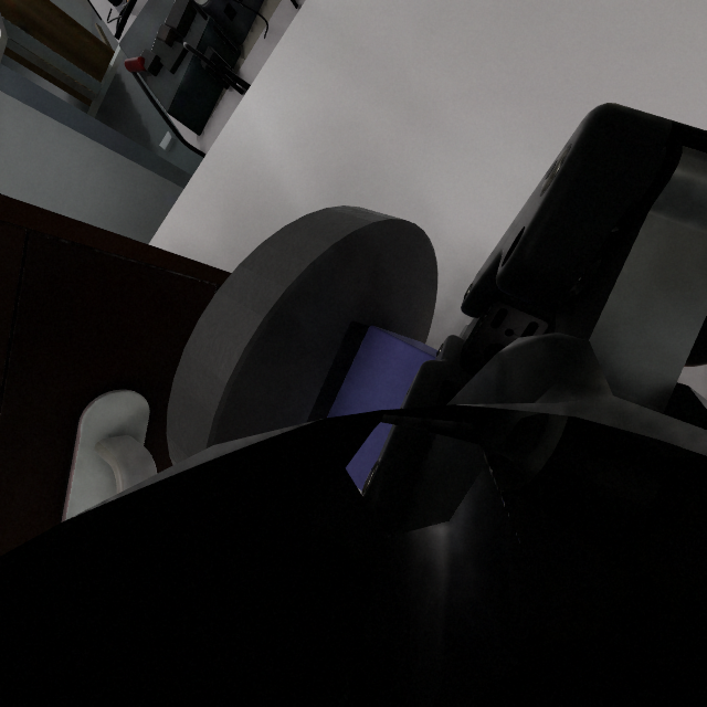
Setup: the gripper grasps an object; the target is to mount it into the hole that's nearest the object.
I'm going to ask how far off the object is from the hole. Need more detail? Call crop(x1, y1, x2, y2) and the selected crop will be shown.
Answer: crop(260, 270, 530, 540)
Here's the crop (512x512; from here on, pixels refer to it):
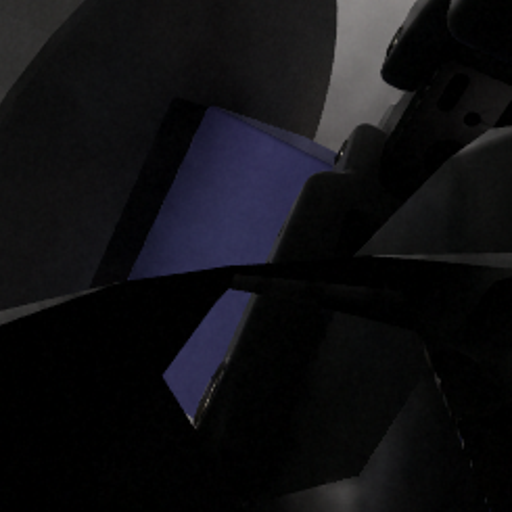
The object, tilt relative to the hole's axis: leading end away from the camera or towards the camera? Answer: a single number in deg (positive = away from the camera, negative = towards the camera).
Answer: 1
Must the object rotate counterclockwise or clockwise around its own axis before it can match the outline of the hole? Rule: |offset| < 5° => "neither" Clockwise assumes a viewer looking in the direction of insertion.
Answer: neither
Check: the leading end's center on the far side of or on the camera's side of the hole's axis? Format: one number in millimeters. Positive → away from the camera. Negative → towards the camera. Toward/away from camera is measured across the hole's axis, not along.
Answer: 9
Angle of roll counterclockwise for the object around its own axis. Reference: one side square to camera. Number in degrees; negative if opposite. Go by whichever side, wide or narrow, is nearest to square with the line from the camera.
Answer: 15
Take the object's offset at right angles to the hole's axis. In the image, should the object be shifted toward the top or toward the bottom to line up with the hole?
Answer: Toward the bottom
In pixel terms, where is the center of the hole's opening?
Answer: (184, 226)
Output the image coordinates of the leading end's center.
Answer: (211, 223)
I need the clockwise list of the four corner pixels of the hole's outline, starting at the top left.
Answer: (173, 96), (278, 128), (191, 309), (57, 358)
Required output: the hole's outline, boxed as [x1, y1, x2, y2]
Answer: [57, 96, 278, 358]
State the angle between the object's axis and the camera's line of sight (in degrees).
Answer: 68
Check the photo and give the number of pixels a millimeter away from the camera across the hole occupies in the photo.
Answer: 1.6
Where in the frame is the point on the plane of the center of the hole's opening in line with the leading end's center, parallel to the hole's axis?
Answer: (205, 219)
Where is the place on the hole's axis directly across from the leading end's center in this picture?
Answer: (191, 230)
